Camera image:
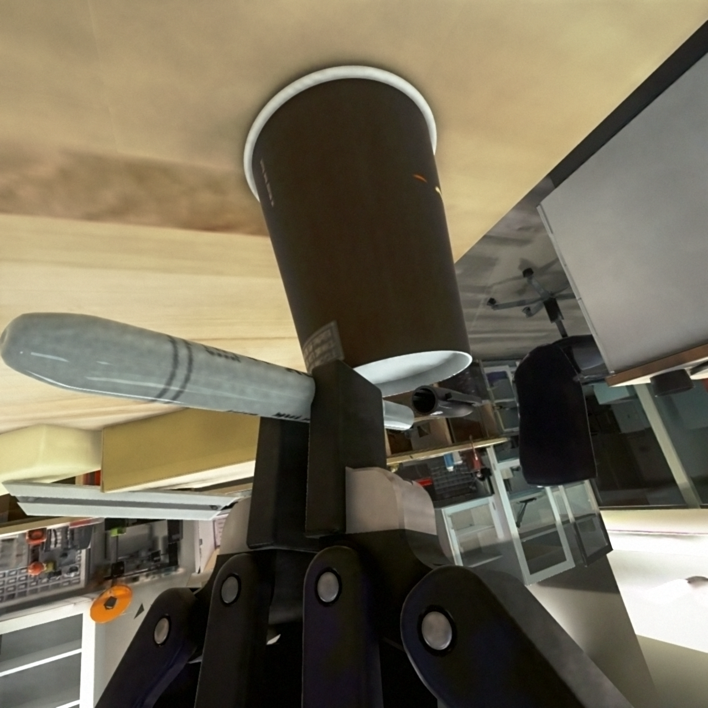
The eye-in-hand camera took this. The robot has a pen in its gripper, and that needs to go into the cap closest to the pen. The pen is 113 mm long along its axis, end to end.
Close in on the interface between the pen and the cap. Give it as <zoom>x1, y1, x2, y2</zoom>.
<zoom>360, 360, 490, 490</zoom>
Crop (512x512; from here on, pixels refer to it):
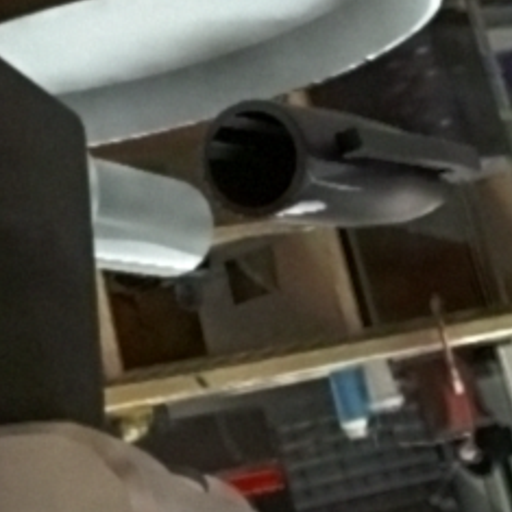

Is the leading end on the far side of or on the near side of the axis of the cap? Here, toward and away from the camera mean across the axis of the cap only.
Near side

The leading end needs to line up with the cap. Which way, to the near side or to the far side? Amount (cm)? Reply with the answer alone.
Far side, 0.27 cm

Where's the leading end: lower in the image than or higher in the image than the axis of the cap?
Lower

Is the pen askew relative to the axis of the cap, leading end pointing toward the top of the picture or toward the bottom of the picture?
Down

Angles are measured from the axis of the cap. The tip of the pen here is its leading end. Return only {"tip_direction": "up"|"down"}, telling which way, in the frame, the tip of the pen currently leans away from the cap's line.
{"tip_direction": "down"}

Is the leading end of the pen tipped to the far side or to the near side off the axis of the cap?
Far side

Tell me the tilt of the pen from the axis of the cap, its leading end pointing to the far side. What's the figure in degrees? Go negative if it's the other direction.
5.9
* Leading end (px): [168, 227]
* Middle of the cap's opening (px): [251, 158]
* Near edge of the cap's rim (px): [297, 162]
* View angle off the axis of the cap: 27.6 degrees
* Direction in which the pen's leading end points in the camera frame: [0.52, 0.22, 0.82]
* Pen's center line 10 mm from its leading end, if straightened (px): [110, 224]
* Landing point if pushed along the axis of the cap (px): [270, 232]
